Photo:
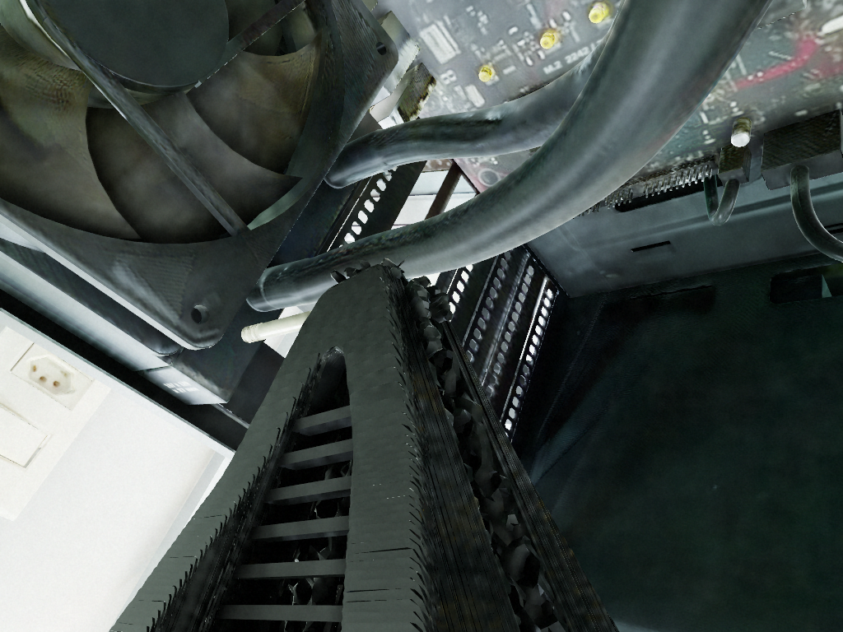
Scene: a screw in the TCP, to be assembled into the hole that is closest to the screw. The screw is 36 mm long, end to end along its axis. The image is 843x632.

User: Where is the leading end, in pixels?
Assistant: [247, 334]
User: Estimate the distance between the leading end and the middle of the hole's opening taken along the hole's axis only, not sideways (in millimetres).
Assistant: 14
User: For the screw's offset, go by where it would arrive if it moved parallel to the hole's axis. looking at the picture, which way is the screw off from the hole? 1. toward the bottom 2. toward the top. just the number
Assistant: 1
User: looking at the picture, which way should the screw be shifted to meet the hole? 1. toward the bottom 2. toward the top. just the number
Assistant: 2
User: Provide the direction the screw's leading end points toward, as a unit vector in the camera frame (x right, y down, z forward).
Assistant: [-0.71, 0.15, 0.69]
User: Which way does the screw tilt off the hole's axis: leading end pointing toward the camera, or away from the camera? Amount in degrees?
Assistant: 1° toward
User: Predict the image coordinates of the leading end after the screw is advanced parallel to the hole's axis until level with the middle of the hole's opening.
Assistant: [216, 342]
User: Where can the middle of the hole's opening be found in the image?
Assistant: [200, 314]
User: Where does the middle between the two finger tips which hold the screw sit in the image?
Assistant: [379, 284]
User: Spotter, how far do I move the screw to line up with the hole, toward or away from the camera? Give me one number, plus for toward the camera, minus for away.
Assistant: +2 mm
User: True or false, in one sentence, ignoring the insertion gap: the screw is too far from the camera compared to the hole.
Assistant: True, it is too far from the camera.
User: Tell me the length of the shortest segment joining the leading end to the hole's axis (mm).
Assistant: 7
